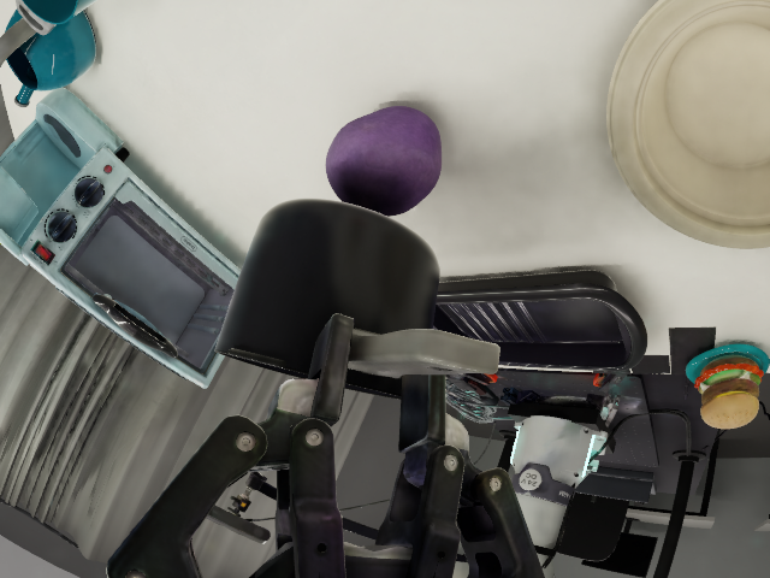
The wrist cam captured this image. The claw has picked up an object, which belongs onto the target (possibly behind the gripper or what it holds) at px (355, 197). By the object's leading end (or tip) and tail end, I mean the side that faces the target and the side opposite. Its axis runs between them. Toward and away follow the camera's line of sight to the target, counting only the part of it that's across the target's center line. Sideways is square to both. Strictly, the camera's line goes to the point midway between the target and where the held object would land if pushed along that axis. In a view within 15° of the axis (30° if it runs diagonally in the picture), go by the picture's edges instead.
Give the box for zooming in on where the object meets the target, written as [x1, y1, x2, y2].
[260, 100, 490, 330]
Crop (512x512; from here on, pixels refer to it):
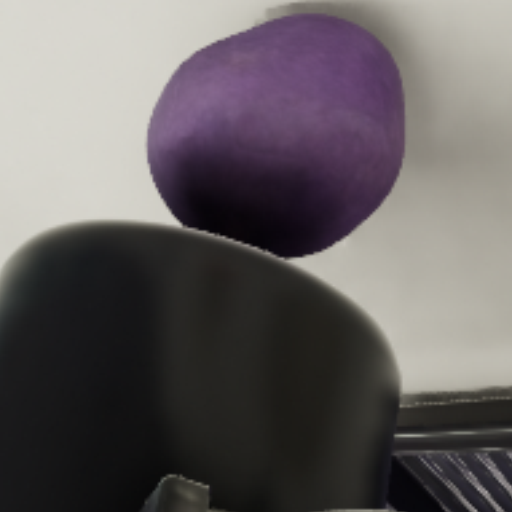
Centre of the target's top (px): (214, 218)
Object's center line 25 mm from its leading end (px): (179, 393)
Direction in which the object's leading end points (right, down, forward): [0.24, -0.94, 0.23]
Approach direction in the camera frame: [0.39, -0.81, 0.44]
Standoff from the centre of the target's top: 21.1 mm
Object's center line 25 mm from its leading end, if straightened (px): (162, 380)
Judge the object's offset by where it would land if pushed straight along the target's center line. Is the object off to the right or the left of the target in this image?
The right
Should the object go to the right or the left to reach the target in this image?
The left
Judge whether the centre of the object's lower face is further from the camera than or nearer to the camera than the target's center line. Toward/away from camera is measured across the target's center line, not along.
Further
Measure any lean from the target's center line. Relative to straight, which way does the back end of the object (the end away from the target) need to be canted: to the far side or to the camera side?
Camera side
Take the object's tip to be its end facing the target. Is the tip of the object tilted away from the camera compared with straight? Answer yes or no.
no
